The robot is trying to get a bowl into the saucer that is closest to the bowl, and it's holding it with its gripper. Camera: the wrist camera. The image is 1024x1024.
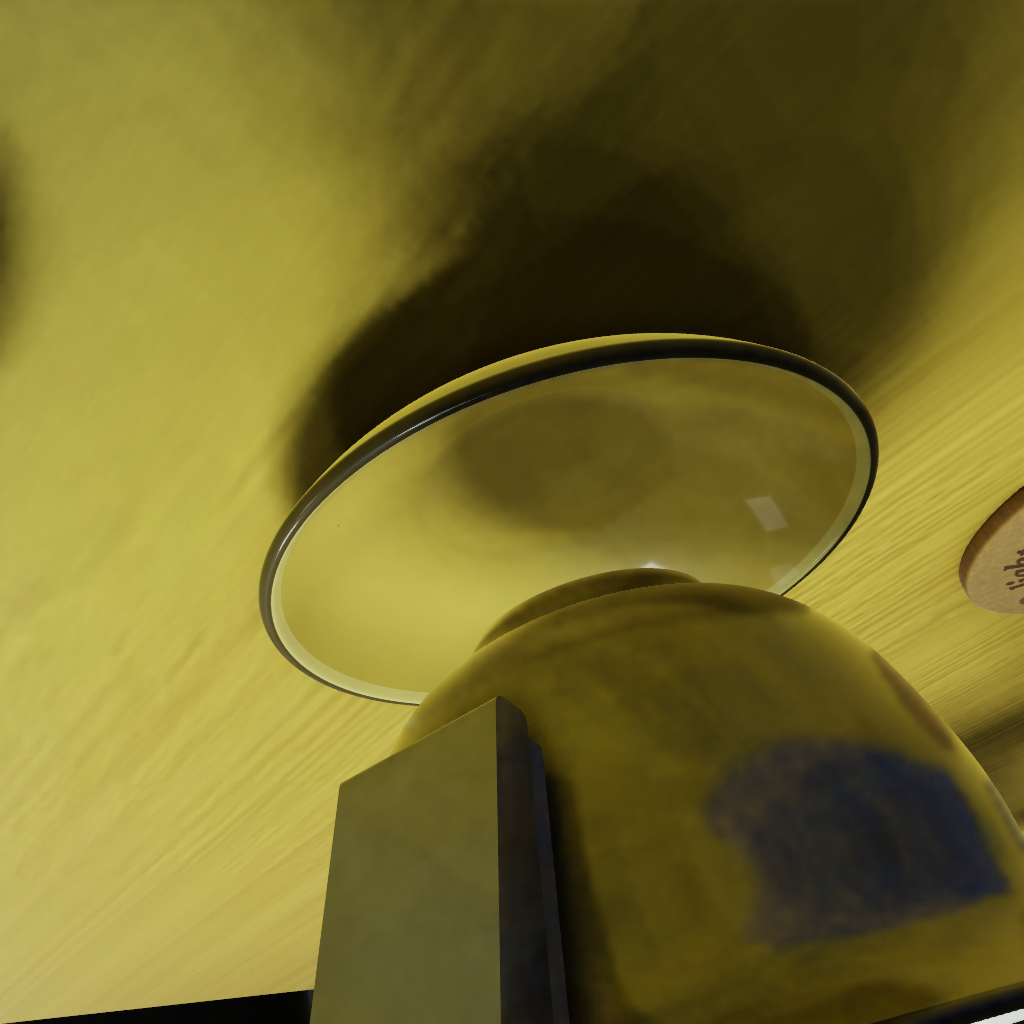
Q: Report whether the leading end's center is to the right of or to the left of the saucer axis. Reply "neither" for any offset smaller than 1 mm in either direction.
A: Left
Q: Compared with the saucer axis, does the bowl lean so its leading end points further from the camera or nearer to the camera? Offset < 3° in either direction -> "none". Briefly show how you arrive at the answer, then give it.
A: Leading end at [590, 634]
30 mm back along its center line: [661, 857]
If it were straight, that would be at [659, 857]
The difference has a component of 0.4 px further from the camera
At about 1.93 px/mm, that's 0.4 / 1.93 = 0.2 mm
Its back end leans asin(0.2 / 30) = 0° that way
Answer: none
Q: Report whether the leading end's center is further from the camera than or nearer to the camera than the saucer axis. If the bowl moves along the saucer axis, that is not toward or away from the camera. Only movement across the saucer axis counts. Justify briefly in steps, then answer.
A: Leading end at [590, 634], saucer at [579, 567]
Gap along the axis ≈ 16.8 mm
Pushed straight in, it lands at [558, 531]
Its miss has a component of 40.7 px nearer to the camera
Scale that way ≈ 3.34 px/mm
Offset = 40.7 / 3.34 = 12.2 mm
Answer: Nearer
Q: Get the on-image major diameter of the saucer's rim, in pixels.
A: 609
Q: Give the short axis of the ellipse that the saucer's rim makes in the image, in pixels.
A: 298
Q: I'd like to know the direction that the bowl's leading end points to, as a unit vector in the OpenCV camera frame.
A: [-0.24, -0.81, 0.53]
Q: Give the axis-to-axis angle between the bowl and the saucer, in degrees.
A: 1
